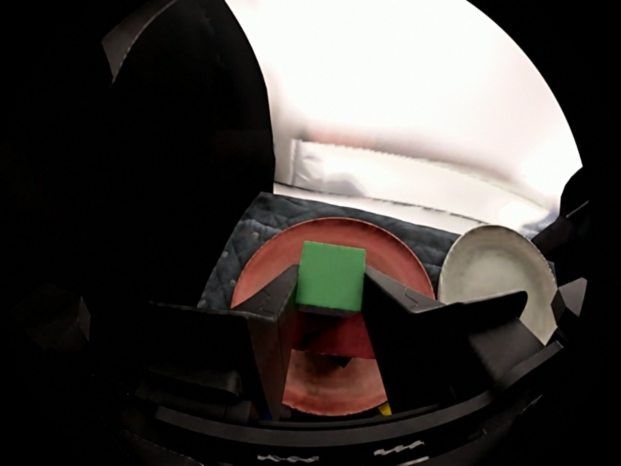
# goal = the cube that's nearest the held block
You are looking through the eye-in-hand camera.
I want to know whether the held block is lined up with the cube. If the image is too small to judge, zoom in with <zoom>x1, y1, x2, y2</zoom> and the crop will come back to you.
<zoom>250, 170, 480, 400</zoom>
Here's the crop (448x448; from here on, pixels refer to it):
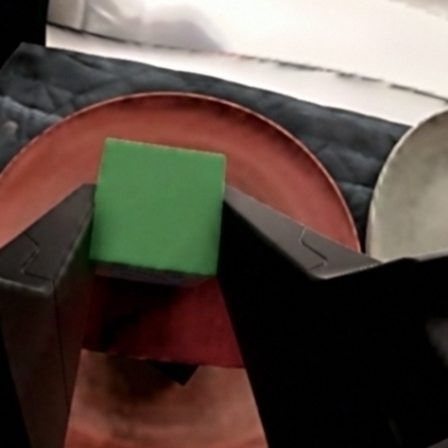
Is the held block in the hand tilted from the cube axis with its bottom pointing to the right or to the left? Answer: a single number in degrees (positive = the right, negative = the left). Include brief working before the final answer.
Bottom at [149, 232]
20 mm back along its center line: [155, 214]
If it were straight, that would be at [145, 209]
The difference has a component of 9.5 px to the right
At about 4.16 px/mm, that's 9.5 / 4.16 = 2.3 mm
Its top leans asin(2.3 / 20) = 7° that way, so its bottom points to the left
Answer: -7
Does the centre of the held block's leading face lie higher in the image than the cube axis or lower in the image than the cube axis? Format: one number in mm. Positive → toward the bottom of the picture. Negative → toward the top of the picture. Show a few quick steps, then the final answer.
Bottom at [149, 232], cube at [171, 275]
Gap along the axis ≈ 5.1 mm
Pushed straight on, it lands at [149, 237]
Its miss has a component of 39.1 px toward the top of the picture
Scale that way ≈ 3.31 px/mm
Offset = 39.1 / 3.31 = 11.8 mm
Answer: -11.8
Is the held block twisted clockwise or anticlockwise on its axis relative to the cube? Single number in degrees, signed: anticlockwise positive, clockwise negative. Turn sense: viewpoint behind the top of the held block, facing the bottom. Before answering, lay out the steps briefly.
Across its bottom, its midline runs from [98, 225] to [198, 239]
Matched to the cube, that would run from [99, 224] to [198, 239]
So it's rolled about 0°
Answer: 0
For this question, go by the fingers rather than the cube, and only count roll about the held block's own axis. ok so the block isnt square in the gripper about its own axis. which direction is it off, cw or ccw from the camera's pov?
cw
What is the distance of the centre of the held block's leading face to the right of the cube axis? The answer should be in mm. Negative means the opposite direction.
-5.9
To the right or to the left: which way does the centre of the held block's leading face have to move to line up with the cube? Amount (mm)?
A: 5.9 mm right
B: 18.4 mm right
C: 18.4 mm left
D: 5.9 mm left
A
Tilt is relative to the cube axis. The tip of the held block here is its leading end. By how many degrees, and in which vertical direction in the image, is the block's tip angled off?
4° up
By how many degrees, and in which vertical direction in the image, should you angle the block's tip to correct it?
4° down
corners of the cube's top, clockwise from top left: [101, 187], [261, 202], [249, 369], [70, 347]
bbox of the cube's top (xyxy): [70, 187, 261, 369]
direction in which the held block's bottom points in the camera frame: [-0.01, 0.46, 0.89]
